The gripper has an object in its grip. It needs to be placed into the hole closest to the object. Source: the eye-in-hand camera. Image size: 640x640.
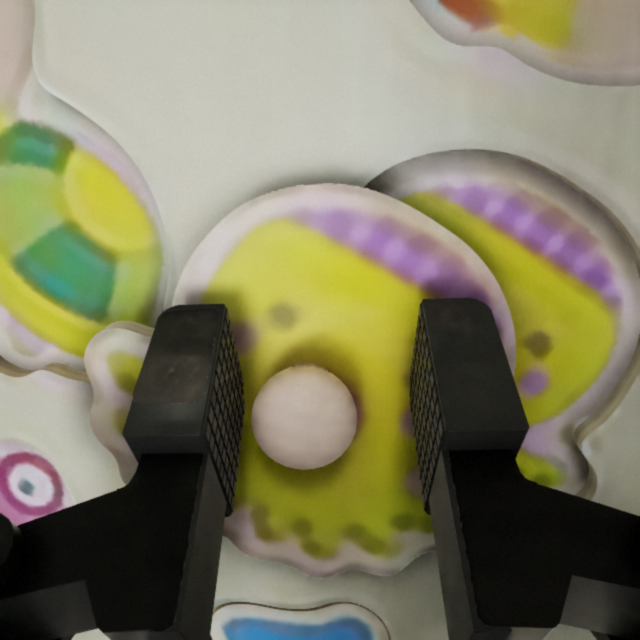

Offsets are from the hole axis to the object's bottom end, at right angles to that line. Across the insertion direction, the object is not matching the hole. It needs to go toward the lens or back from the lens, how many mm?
Toward the lens, 5 mm.
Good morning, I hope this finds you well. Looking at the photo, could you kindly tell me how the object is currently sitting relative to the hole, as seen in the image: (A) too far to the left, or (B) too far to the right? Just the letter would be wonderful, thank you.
A
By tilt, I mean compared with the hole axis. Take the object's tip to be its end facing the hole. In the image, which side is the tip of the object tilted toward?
Left
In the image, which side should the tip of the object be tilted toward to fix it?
Right
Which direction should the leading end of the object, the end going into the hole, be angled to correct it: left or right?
right
